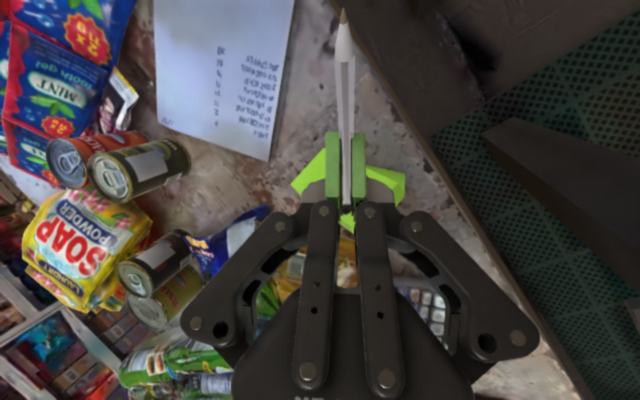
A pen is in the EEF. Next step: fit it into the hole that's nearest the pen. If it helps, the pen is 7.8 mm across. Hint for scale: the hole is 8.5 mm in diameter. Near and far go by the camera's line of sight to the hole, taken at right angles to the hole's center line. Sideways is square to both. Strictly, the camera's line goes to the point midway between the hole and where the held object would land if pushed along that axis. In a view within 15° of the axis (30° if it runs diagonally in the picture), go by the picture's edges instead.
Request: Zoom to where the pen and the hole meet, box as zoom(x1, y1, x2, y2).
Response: zoom(290, 140, 390, 240)
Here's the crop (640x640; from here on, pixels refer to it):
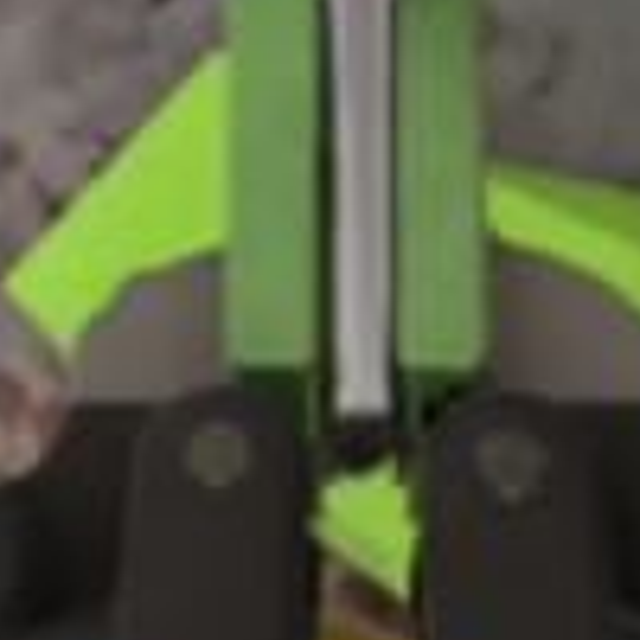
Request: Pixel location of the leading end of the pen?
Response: (371, 389)
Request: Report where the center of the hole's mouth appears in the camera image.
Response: (360, 441)
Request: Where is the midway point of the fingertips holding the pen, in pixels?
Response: (363, 22)
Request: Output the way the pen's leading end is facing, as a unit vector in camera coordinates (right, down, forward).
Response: [0.11, 0.40, 0.91]
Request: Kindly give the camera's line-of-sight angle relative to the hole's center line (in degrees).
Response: 37
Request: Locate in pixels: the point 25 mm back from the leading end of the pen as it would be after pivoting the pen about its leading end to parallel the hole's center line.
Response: (291, 270)
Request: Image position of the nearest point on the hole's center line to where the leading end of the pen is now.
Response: (356, 435)
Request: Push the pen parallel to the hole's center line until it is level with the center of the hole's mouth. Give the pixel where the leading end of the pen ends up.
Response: (375, 394)
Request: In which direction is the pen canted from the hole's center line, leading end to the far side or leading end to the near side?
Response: Far side
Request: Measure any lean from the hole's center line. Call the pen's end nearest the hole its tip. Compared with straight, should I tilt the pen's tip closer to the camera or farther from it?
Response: Closer to the camera.
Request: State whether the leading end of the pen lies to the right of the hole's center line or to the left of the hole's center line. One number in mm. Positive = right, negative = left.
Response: 5
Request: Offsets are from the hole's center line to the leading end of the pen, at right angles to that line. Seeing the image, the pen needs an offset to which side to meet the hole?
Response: The left
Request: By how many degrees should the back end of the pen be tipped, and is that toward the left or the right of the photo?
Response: 12°, toward the left.
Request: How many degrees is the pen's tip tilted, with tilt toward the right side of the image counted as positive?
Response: -12°
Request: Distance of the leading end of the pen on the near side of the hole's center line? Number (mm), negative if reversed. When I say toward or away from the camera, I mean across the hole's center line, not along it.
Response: -4
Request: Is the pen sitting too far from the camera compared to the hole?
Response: Yes
